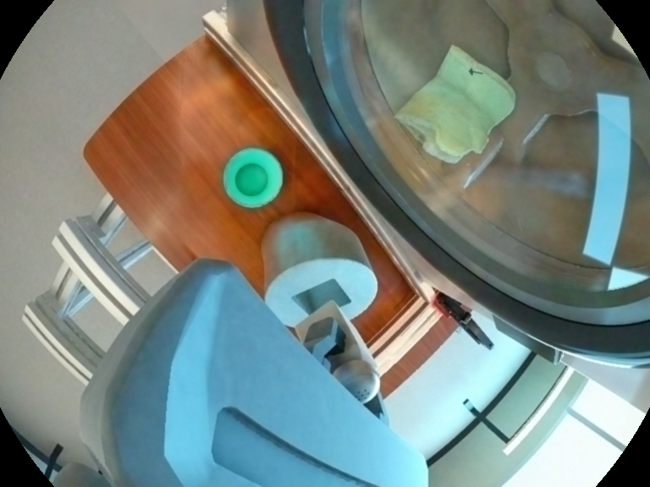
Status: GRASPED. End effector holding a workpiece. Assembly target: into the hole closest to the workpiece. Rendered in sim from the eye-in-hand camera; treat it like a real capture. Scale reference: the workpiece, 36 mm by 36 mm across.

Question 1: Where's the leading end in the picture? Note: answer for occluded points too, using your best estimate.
(326, 328)

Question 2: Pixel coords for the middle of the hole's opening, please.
(322, 300)

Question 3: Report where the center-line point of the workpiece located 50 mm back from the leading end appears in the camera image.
(345, 365)

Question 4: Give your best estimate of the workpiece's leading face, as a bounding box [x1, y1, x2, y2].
[293, 298, 356, 355]

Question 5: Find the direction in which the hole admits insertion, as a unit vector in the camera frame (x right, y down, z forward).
[-0.17, -0.64, 0.75]

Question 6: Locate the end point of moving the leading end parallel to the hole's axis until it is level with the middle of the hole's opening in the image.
(320, 300)

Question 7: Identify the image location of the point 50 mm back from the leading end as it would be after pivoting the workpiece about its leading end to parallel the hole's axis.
(338, 389)

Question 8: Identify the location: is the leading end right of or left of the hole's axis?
left

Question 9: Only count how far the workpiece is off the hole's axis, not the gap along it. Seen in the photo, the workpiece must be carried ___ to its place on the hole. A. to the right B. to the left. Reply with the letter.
A

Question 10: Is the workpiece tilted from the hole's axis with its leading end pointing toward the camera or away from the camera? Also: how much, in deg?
away, 29.3°

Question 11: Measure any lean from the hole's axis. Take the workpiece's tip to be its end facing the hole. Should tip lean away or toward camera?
toward

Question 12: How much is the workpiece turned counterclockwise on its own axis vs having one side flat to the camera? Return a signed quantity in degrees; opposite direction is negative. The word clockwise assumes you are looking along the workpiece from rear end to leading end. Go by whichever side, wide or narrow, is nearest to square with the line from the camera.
+11.5

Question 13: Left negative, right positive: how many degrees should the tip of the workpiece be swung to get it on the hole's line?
8.2°

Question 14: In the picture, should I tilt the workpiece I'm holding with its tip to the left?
No
